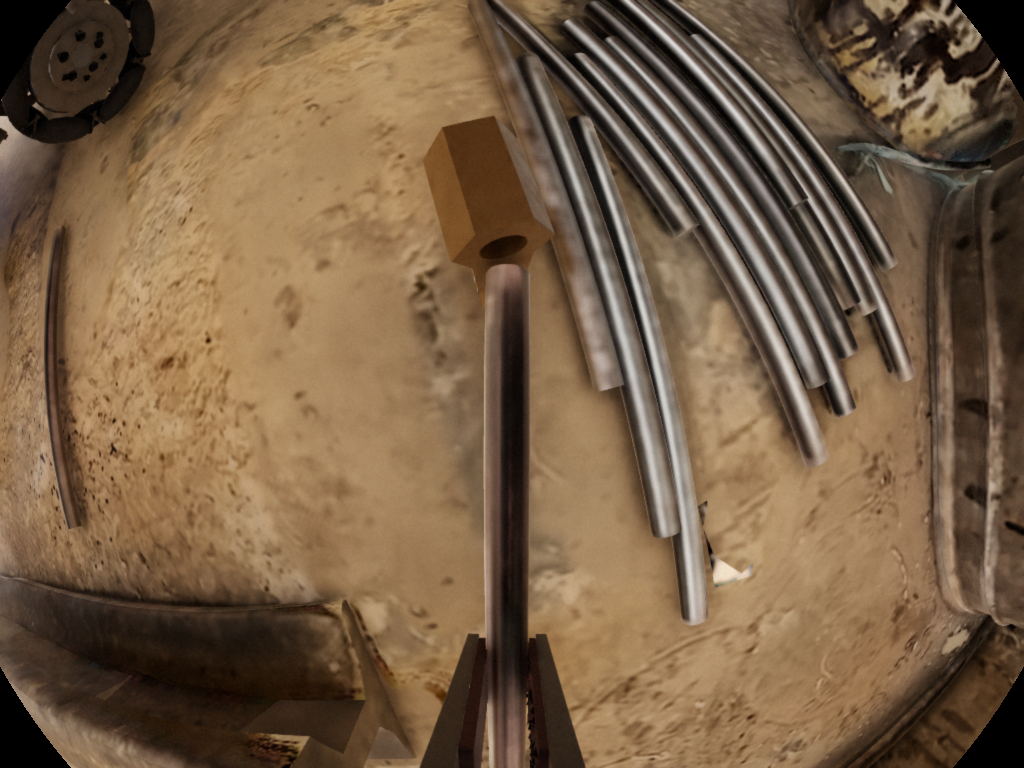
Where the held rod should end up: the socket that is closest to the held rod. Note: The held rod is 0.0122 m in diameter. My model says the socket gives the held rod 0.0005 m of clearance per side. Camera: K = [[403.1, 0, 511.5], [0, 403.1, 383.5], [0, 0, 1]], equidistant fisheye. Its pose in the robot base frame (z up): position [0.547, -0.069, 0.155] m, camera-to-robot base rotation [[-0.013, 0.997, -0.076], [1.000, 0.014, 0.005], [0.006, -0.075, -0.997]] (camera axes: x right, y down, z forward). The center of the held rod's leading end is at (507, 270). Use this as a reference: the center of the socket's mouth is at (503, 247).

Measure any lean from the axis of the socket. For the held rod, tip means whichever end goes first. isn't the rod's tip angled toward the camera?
no
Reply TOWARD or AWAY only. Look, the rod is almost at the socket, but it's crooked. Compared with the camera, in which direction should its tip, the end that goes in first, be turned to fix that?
TOWARD
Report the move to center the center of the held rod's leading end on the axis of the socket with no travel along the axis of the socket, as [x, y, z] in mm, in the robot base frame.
[0.0, 0.0, 9.1]
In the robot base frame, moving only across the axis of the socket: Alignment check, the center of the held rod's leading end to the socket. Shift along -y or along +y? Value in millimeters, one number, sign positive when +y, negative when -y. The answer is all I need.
0.0
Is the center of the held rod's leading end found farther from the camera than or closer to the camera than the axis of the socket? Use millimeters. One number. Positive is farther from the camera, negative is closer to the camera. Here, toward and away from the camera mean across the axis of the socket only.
9.1
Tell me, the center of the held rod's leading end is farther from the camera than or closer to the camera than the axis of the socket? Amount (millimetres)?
Farther, 9.1 mm
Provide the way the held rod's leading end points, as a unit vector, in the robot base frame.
[-1.00, -0.01, -0.02]
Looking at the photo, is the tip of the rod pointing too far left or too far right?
It's pointing too far right.
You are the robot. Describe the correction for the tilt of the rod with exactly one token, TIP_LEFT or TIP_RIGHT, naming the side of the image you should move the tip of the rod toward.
TIP_LEFT
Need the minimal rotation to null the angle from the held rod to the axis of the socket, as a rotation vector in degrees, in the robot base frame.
[0, 1, 17]
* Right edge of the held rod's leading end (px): (529, 270)
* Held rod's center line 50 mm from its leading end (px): (506, 451)
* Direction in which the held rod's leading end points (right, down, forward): [0.00, -1.00, 0.09]
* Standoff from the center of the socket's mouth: 3.4 mm
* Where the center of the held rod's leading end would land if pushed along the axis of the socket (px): (504, 260)
